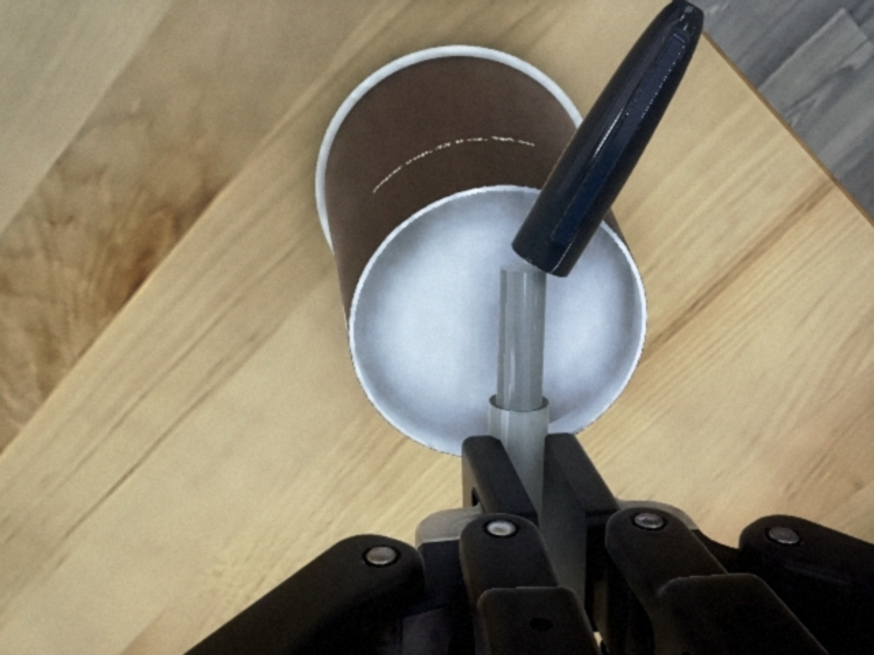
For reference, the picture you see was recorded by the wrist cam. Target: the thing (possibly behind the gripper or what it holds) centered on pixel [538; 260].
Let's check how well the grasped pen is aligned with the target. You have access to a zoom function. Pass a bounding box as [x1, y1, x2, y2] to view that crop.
[380, 200, 590, 410]
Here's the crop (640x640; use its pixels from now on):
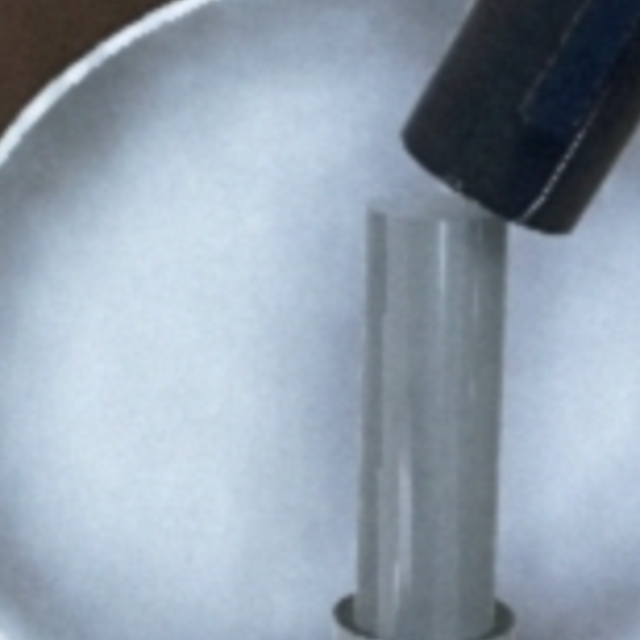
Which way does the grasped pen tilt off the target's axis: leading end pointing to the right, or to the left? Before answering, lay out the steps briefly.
Leading end at (437, 206)
20 mm back along its center line: (427, 515)
If it were straight, that would be at (283, 468)
The difference has a component of 147.8 px to the right
At about 15.61 px/mm, that's 147.8 / 15.61 = 9.5 mm
Its back end leans asin(9.5 / 20) = 28° that way, so its leading end points to the left
So: Left
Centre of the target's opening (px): (484, 183)
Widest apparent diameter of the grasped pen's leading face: 144 px
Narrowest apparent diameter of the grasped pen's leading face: 27 px
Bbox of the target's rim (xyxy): [410, 138, 557, 229]
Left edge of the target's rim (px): (411, 141)
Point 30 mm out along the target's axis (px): (254, 572)
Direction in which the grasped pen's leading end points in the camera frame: [0.01, -0.97, -0.25]
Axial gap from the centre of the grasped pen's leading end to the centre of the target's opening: 2.6 mm
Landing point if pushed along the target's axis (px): (458, 169)
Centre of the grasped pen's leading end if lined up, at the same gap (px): (462, 220)
